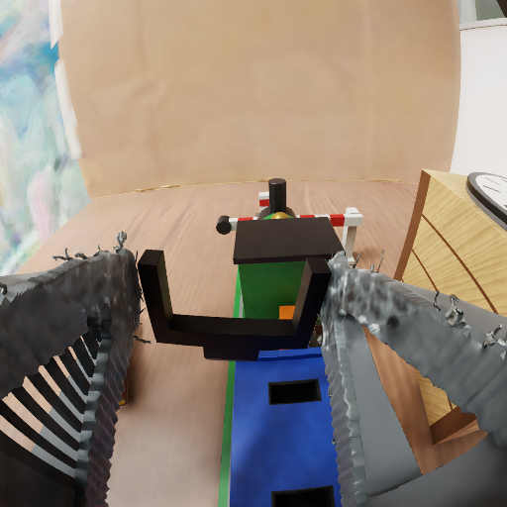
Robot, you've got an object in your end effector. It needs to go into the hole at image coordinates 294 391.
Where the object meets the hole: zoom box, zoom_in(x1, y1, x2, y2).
zoom_in(110, 230, 340, 460)
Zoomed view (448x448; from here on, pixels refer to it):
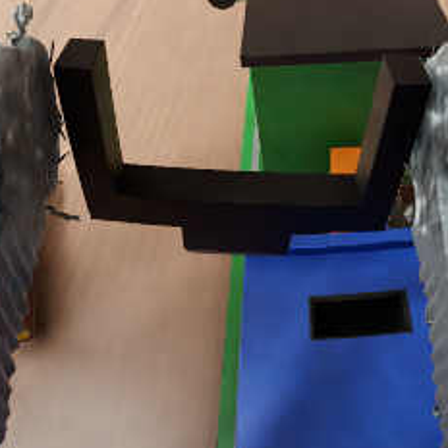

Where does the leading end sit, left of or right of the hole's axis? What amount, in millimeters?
Left, 25.4 mm

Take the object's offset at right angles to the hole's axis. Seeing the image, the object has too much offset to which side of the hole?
The left

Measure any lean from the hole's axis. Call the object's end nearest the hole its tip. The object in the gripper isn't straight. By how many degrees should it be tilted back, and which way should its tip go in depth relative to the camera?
4°, tip away from the camera

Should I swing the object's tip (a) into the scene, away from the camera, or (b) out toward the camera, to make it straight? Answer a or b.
a

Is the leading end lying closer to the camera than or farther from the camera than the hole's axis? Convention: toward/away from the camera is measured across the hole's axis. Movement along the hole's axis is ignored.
Farther

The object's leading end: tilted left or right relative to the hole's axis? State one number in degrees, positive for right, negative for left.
-8
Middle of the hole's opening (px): (359, 314)
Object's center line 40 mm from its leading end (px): (242, 77)
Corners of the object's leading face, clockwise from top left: (189, 225), (285, 229), (286, 258), (185, 254)
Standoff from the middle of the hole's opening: 29.1 mm
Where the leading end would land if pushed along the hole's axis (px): (252, 303)
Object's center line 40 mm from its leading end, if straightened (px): (201, 89)
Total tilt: 9°
